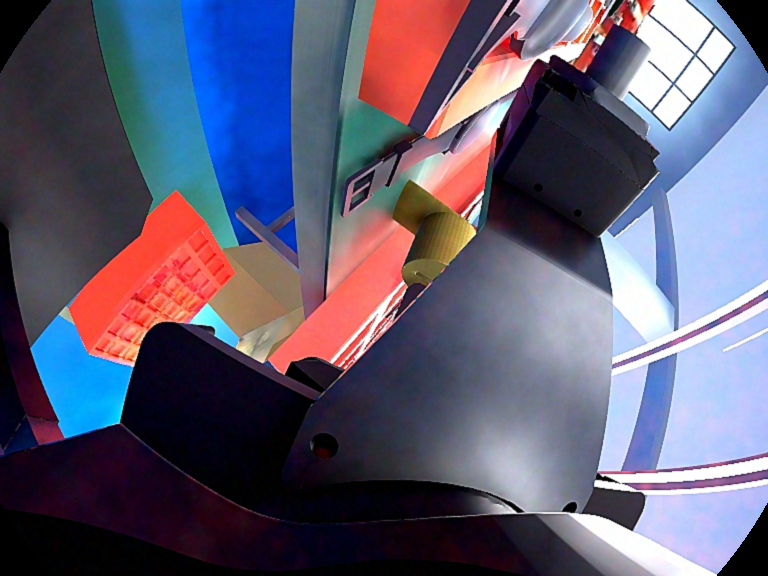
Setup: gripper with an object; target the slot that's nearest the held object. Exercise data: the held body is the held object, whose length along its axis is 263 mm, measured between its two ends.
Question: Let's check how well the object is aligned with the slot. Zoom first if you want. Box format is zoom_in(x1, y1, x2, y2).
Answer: zoom_in(380, 230, 480, 330)
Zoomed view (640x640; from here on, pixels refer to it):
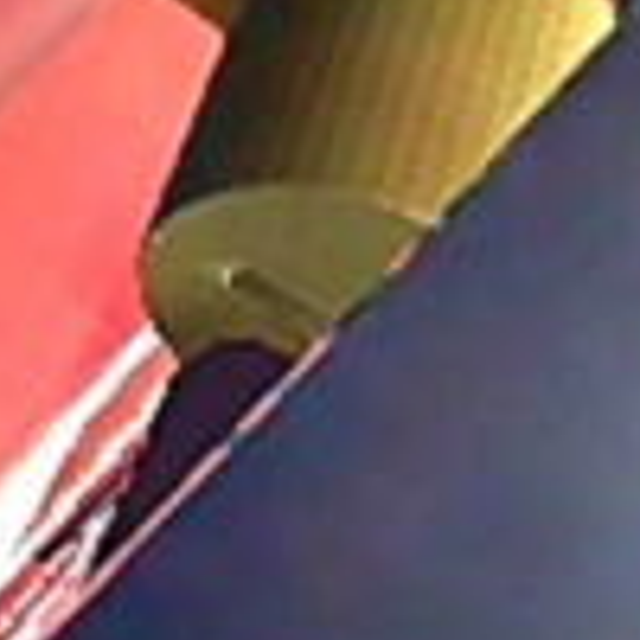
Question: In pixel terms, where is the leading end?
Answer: (298, 368)
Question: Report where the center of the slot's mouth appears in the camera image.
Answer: (338, 331)
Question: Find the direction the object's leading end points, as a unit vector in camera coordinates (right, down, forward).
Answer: [0.33, -0.79, 0.52]
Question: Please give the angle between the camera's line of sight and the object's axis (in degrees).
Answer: 56 degrees
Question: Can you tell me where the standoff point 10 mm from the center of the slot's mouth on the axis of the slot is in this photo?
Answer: (306, 427)
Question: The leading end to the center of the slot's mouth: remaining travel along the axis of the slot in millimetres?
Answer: 3 mm
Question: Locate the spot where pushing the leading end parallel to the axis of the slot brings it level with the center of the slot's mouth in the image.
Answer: (308, 338)
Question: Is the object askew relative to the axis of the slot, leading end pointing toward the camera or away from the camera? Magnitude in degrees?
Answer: away, 1 degree
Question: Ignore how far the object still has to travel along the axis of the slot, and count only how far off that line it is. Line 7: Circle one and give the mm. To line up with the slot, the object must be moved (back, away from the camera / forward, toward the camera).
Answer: Forward, toward the camera, 2 mm
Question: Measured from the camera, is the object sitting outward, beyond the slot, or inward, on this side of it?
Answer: Outward
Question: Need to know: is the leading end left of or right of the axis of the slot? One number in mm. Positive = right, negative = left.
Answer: -2
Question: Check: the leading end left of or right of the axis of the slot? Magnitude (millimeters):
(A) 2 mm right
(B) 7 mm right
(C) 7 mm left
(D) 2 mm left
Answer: D
